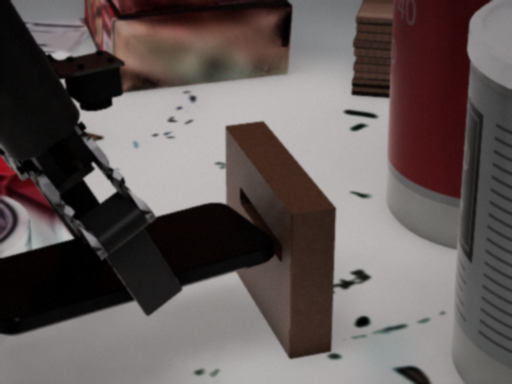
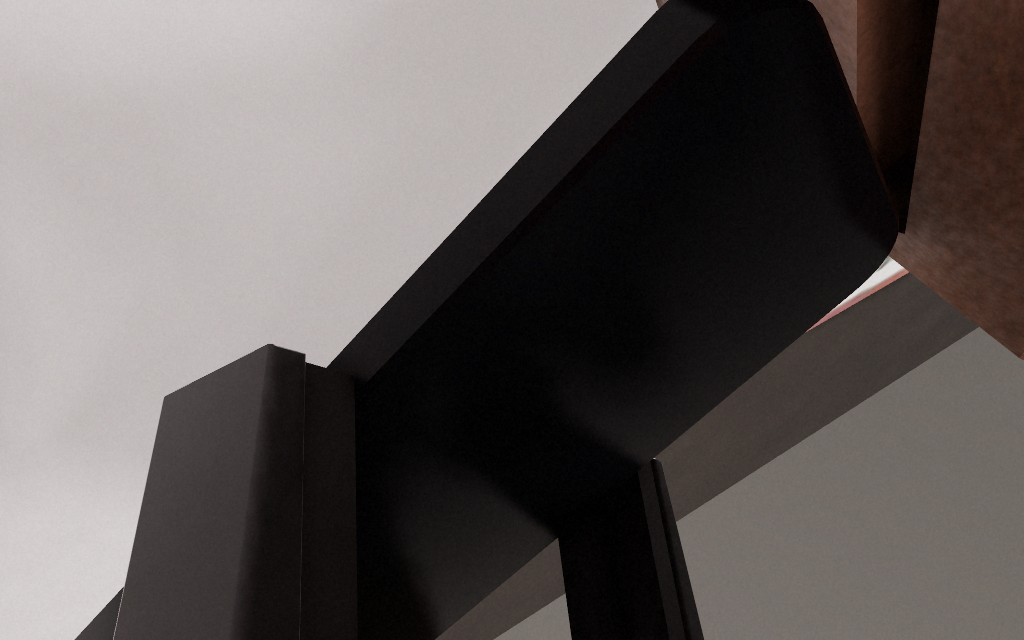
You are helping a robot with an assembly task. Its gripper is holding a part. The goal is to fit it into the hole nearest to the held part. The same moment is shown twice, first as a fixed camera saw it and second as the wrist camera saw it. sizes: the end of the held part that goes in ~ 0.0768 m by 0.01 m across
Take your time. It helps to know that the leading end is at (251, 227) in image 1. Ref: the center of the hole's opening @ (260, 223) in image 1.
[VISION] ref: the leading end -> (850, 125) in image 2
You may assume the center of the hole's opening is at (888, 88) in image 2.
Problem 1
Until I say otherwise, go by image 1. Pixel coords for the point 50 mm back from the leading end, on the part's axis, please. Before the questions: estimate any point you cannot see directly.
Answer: (170, 249)
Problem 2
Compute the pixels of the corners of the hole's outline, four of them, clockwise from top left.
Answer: (239, 186), (282, 246), (282, 264), (240, 203)
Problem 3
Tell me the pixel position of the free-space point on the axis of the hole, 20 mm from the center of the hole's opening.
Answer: (226, 228)
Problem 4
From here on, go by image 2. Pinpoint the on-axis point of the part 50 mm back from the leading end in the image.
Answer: (595, 357)
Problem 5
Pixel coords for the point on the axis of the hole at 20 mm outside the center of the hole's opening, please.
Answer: (773, 187)
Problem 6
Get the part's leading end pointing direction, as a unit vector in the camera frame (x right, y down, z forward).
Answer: [0.69, -0.67, -0.28]
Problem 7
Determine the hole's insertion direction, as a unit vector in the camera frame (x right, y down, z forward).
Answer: [0.74, -0.66, -0.13]
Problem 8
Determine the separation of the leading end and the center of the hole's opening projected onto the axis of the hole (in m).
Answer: 0.0061 m
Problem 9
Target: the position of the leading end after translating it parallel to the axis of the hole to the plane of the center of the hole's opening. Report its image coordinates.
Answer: (885, 95)
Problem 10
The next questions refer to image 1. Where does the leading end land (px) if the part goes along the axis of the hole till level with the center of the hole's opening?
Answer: (261, 226)
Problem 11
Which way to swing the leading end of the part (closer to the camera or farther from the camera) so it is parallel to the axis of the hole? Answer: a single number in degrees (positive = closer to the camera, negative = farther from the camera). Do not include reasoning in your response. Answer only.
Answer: 6.9
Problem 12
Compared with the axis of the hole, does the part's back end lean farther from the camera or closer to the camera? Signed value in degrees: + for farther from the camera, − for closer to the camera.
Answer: -6.9
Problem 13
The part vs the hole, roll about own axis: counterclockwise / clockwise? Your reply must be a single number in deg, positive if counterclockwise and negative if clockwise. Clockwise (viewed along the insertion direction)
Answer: 5.4
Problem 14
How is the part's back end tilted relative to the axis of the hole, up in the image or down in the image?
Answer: down
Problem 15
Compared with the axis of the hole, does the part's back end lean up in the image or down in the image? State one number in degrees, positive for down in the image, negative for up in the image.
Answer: 6.4
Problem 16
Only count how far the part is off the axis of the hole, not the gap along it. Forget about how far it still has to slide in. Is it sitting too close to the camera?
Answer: Yes
